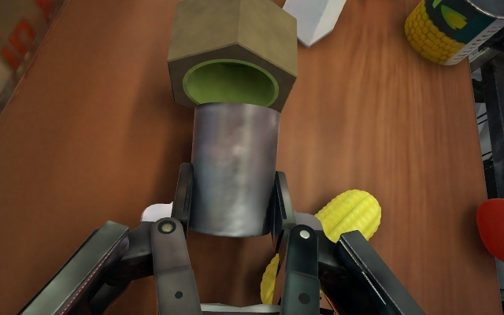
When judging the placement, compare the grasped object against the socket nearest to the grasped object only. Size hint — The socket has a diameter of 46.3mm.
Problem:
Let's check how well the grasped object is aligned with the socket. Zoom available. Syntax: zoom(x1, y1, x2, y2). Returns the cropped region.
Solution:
zoom(80, 30, 360, 310)
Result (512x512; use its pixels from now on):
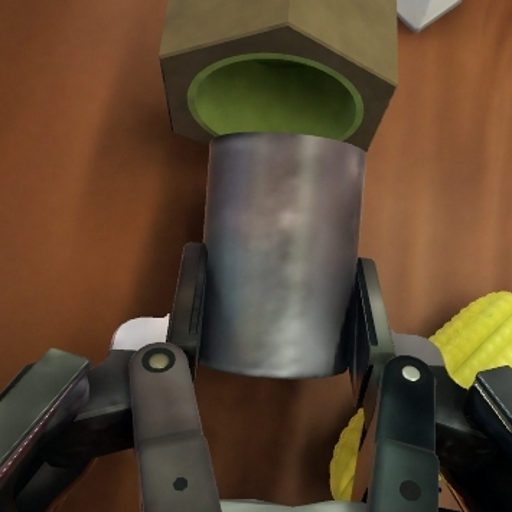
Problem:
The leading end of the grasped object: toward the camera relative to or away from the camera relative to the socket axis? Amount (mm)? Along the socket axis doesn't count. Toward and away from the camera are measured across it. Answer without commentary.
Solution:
away, 3.9 mm
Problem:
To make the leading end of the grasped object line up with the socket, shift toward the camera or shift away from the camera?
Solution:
toward
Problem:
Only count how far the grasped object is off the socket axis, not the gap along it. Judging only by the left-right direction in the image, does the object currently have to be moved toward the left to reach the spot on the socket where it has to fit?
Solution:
Yes
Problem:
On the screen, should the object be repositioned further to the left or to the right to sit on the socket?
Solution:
It should be repositioned further to the left.
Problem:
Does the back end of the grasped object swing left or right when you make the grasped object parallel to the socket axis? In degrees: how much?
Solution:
right, 1°
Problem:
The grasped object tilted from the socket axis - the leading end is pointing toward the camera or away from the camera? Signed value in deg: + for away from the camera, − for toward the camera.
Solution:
-18
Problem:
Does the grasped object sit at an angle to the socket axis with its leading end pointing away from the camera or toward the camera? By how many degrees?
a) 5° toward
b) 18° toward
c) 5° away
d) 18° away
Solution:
b
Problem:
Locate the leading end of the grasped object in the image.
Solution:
[288, 150]
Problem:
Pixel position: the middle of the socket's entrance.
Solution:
[276, 111]
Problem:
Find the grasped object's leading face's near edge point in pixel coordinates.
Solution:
[291, 132]
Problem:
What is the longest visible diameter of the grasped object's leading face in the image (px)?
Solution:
157 px
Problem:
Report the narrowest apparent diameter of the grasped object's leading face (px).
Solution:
32 px
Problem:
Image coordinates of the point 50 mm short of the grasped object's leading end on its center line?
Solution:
[275, 324]
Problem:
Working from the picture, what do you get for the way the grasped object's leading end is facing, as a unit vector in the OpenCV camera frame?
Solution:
[0.08, -1.00, 0.06]
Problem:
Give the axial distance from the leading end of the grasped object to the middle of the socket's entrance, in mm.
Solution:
10.4 mm
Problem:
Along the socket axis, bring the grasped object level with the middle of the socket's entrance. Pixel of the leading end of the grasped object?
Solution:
[290, 119]
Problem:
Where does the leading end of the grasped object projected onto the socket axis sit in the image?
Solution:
[273, 142]
